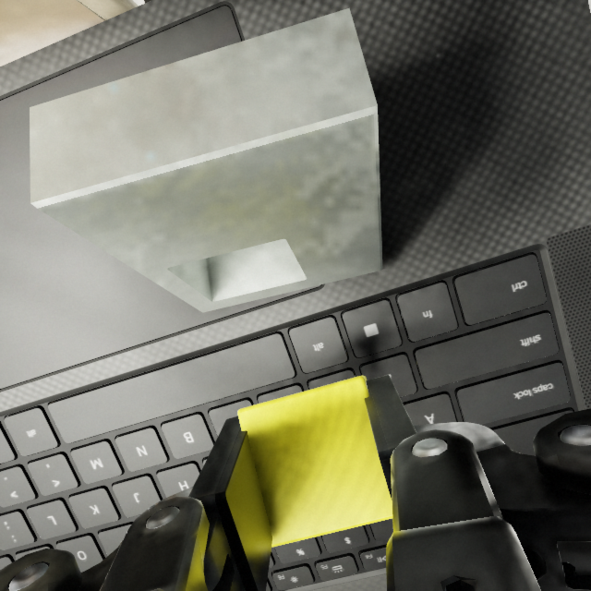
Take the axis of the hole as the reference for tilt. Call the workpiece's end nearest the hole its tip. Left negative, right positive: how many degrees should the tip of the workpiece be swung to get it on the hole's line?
5°

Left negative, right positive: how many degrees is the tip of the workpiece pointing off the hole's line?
-5°

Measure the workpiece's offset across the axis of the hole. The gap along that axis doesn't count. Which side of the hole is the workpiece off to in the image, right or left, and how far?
Right, 11 mm

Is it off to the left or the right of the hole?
right

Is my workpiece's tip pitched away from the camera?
No.

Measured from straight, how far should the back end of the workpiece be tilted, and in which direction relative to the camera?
6°, toward the camera

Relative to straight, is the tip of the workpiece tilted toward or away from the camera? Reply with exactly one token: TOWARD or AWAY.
TOWARD
